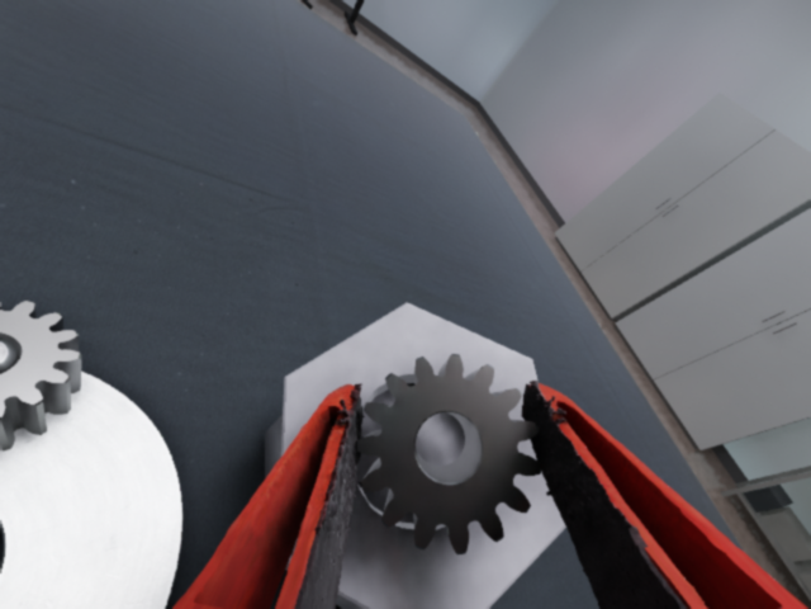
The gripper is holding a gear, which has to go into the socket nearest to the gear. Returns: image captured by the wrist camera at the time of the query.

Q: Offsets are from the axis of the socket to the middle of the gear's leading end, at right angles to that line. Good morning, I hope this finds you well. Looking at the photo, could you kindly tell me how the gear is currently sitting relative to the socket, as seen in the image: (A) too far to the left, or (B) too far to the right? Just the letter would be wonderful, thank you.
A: B

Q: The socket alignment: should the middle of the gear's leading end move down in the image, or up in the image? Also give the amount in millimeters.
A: 1.6 mm down

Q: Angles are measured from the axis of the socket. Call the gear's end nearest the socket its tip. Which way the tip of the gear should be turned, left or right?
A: It should be turned to the left.

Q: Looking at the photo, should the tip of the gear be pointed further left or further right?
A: It should be pointed further left.

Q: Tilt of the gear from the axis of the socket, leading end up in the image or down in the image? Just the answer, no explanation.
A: Up

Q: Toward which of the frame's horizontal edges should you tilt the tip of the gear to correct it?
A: Toward the bottom edge

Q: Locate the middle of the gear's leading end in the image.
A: (439, 437)

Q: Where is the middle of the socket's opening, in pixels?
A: (423, 445)

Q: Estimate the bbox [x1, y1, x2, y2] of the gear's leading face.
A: [368, 365, 510, 518]

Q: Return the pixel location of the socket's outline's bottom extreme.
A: (424, 531)

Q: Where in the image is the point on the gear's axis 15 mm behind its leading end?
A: (444, 442)

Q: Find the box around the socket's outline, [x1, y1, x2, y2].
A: [349, 373, 494, 530]

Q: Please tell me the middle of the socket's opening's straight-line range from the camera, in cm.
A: 11.7 cm

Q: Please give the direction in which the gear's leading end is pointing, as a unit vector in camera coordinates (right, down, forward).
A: [0.01, 0.28, 0.96]

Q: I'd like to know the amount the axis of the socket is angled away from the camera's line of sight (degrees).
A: 9

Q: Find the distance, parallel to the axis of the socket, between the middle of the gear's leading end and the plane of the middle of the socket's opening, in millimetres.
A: Unclear from nearly end-on: about 0 to 10 mm. A side view would help.

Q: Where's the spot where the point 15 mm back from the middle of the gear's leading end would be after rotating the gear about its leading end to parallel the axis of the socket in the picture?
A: (450, 432)

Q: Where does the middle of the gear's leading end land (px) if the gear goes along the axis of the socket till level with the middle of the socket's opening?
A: (435, 439)

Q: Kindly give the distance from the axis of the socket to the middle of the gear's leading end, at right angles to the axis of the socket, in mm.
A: 4.3
